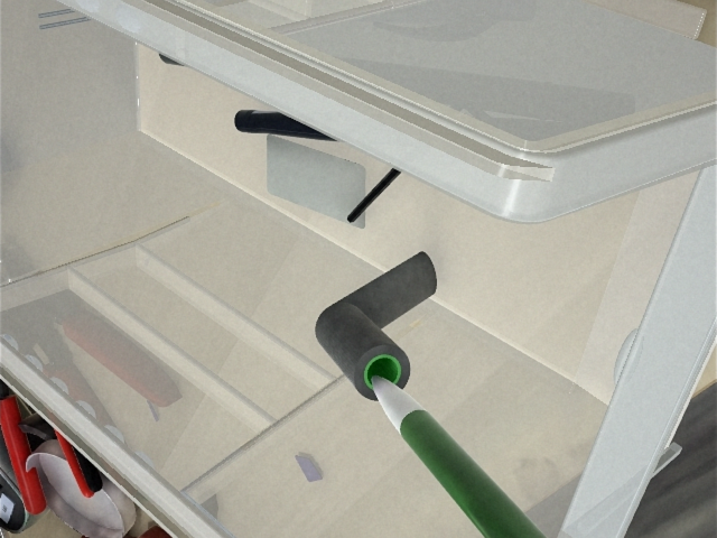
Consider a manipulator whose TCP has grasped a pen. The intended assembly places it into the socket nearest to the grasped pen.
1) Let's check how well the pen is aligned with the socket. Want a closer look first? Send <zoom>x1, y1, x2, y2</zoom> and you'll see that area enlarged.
<zoom>320, 310, 440, 430</zoom>
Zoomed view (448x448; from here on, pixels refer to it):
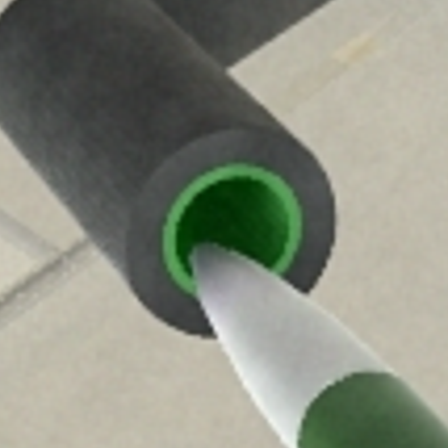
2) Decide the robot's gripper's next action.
Move the pen 3.5 mm to the right. Then guide it straight in.
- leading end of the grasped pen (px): (199, 250)
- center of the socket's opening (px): (232, 234)
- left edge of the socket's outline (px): (174, 241)
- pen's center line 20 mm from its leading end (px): (295, 359)
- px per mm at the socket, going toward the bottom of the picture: 12.7
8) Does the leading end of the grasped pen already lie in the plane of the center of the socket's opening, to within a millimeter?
no
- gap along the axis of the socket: 2.6 mm
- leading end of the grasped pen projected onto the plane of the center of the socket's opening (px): (187, 237)
